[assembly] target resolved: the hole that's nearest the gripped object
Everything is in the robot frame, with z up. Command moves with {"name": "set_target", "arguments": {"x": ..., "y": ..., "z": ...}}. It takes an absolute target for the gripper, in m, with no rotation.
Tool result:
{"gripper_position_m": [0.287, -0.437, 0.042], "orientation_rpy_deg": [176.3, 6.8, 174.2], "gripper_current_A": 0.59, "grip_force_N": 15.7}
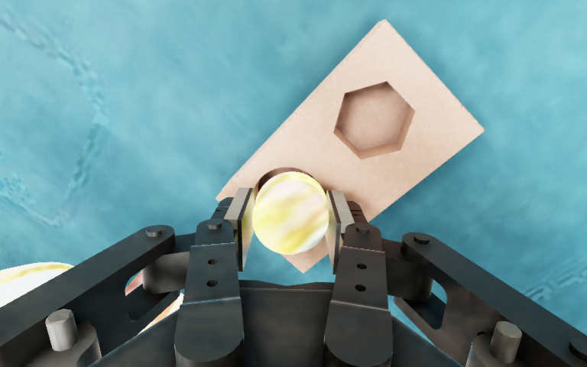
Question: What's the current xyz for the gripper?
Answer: [0.287, -0.437, 0.042]
